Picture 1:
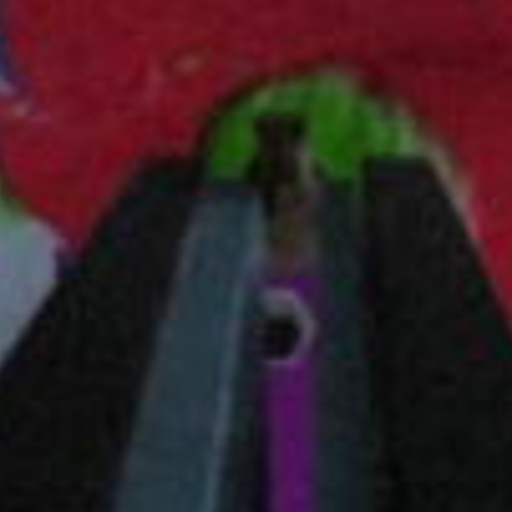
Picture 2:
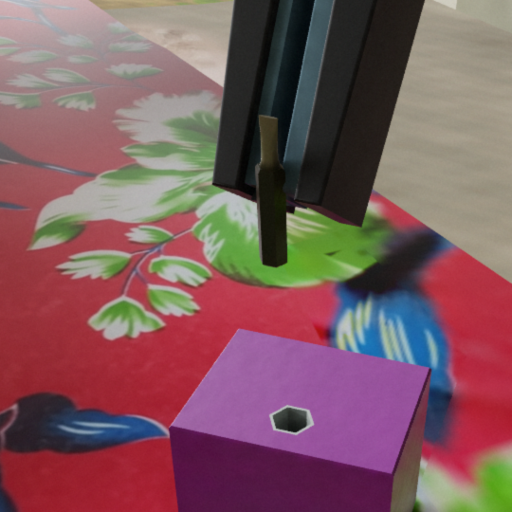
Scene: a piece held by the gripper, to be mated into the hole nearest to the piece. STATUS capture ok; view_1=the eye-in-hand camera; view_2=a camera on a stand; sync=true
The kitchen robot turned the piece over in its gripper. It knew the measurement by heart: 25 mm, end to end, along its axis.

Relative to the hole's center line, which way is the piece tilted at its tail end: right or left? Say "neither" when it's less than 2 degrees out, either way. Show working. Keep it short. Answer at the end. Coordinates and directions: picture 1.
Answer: Lower end at (292, 250)
20 mm back along its center line: (282, 151)
If it were straight, that would be at (285, 176)
The difference has a component of 3.2 px left
At about 19.02 px/mm, that's 3.2 / 19.02 = 0.2 mm
Its tail end leans asin(0.2 / 20) = 1° that way, so its lower end points right
Final answer: neither
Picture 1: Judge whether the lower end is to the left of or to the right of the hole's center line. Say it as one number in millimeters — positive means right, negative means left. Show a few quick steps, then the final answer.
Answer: Lower end at (292, 250), hole at (270, 327)
Gap along the axis ≈ 34.0 mm
Pushed straight in, it lands at (298, 317)
Its miss has a component of 27.4 px right
Scale that way ≈ 10.27 px/mm
Offset = 27.4 / 10.27 = 2.7 mm
Final answer: +2.7
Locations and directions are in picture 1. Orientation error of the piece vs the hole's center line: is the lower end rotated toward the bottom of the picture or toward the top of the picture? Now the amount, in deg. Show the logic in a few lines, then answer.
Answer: Lower end at (292, 250)
20 mm back along its center line: (282, 151)
If it were straight, that would be at (285, 176)
The difference has a component of 25.5 px toward the top of the picture
At about 18.29 px/mm, that's 25.5 / 18.29 = 1.4 mm
Its tail end leans asin(1.4 / 20) = 4° that way, so its lower end points toward the bottom of the picture
Final answer: Down, 4 degrees
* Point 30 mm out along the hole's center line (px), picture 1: (256, 273)
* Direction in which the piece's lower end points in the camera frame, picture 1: [-0.04, 0.17, 0.98]
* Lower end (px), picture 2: (273, 261)
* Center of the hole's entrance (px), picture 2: (291, 419)
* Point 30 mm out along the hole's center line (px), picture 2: (291, 282)
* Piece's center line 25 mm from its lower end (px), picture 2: (268, 116)
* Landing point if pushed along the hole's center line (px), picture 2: (276, 419)
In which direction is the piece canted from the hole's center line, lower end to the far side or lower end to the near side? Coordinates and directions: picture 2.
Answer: Far side
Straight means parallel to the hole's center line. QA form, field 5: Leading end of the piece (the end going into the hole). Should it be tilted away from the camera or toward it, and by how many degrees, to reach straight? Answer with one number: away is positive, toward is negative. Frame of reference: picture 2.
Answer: -4°
